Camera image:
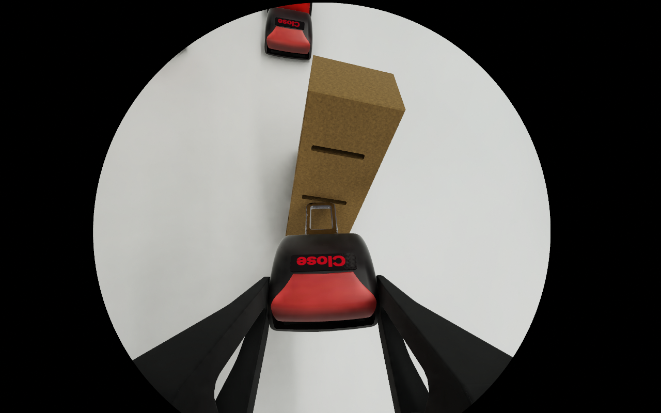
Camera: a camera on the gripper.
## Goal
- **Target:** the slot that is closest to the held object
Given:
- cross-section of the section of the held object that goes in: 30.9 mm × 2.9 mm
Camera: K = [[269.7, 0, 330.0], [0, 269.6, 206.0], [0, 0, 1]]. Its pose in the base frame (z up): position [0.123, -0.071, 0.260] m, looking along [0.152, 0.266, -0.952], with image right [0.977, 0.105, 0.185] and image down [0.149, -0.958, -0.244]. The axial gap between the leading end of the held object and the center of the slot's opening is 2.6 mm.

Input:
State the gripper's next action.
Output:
Swing the held object's back end 3° left and 12° farther from the camera, pivoting on its leading end. Turn it 12° clockwise, as seen from its back end. Shift the held object 2.5 mm right and 1.1 mm closer to the camera. Then slide it straight in.

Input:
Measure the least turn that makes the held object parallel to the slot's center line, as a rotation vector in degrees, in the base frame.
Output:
[12, 0, -1]

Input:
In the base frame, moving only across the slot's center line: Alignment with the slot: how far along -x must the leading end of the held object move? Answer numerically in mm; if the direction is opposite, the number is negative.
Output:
-2.3

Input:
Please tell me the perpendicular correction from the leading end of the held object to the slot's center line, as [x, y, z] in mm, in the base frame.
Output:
[2.3, 0.7, 1.4]

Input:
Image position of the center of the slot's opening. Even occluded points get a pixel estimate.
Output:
(324, 199)

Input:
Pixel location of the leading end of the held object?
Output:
(320, 203)

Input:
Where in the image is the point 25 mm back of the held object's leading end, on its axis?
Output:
(321, 227)

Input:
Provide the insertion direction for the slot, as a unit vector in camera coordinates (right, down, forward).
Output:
[0.01, -0.75, 0.67]

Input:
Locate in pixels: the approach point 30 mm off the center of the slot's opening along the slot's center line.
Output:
(323, 234)

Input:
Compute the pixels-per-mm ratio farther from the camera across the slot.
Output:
1.0

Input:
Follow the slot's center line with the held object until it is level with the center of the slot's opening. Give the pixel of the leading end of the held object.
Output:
(320, 200)
